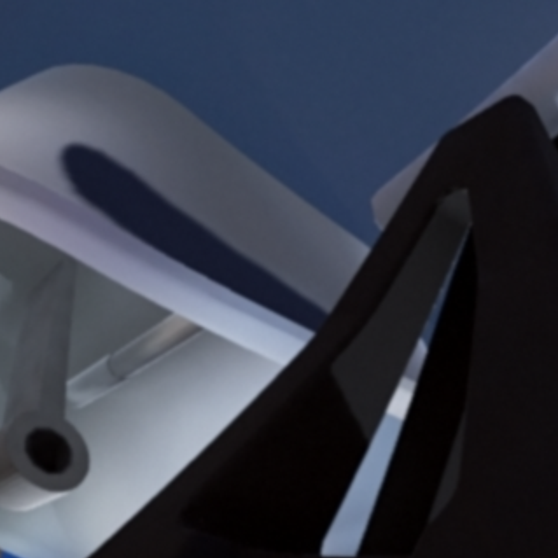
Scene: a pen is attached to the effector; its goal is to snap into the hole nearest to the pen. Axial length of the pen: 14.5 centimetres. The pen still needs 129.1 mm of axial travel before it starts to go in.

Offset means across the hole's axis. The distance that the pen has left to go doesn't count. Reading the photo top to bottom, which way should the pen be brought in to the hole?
Toward the bottom

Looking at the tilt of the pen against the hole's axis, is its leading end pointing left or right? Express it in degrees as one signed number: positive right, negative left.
0
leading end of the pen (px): (390, 223)
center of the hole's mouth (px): (49, 450)
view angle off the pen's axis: 57°
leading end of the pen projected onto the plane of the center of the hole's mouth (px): (62, 443)
